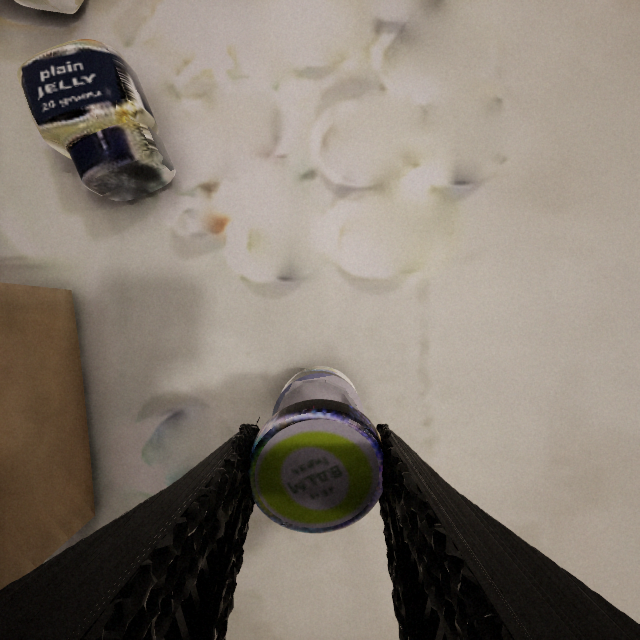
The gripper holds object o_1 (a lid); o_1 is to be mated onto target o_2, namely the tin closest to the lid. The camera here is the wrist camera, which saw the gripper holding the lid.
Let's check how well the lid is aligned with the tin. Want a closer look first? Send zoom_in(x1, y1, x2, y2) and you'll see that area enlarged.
zoom_in(210, 300, 460, 550)
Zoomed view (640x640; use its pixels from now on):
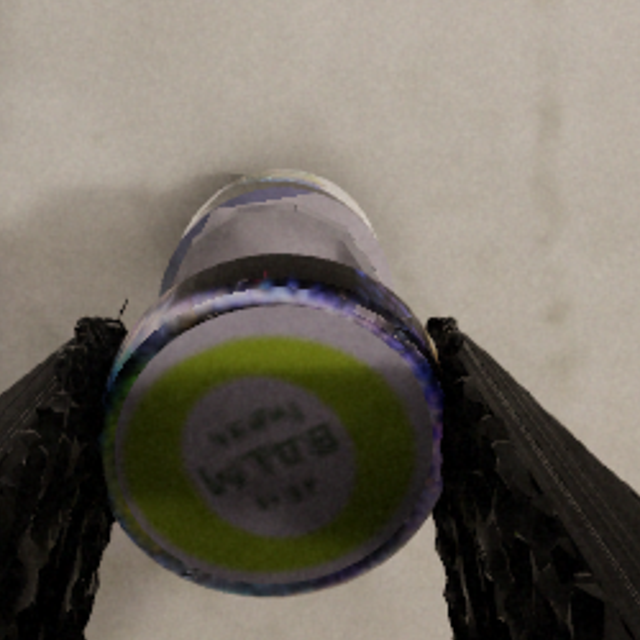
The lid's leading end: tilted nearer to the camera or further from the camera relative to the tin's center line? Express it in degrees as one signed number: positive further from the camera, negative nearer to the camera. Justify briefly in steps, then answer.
If it were straight, the lid would be seen about 27° from end-on
It's seen about 38° from end-on
Its back end leans 38 - 27 = 11° further from the camera, so its leading end points nearer to the camera
Answer: -11
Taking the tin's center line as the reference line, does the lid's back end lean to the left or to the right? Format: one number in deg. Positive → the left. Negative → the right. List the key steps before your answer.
Leading end at (273, 410)
10 mm back along its center line: (270, 475)
If it were straight, that would be at (272, 458)
The difference has a component of 1.0 px to the left
At about 9.37 px/mm, that's 1.0 / 9.37 = 0.1 mm
Its back end leans asin(0.1 / 10) = 1° that way, so its leading end points to the right
Answer: 1
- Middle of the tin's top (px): (275, 319)
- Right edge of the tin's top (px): (387, 323)
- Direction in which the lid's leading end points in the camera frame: [0.02, -0.21, 0.98]
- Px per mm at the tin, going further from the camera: 6.3
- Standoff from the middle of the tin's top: 27.4 mm
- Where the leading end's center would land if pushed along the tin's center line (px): (275, 321)
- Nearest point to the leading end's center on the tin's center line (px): (272, 408)
